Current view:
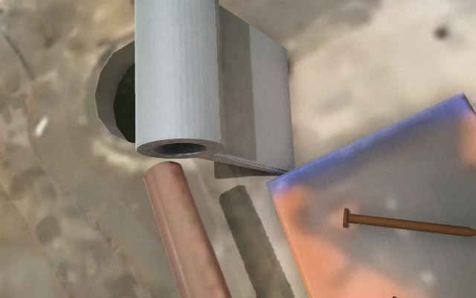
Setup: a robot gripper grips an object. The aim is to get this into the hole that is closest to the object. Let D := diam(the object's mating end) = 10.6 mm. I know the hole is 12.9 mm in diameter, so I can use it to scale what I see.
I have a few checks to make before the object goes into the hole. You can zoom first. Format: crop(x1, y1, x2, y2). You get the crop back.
crop(80, 108, 270, 298)
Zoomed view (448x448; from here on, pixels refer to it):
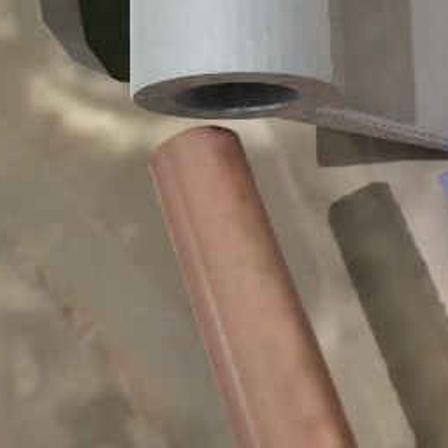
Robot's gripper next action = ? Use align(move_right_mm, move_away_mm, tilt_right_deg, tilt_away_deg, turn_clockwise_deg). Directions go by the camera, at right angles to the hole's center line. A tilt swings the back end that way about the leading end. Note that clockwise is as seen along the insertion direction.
align(4.8, -2.8, -17, 14, 0)
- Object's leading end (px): (191, 143)
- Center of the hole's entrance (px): (237, 97)
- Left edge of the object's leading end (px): (145, 157)
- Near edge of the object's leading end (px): (186, 124)
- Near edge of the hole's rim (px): (238, 82)
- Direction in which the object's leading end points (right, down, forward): [-0.36, -0.85, 0.40]
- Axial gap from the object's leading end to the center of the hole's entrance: 4.2 mm
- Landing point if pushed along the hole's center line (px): (190, 104)
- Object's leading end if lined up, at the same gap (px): (238, 137)
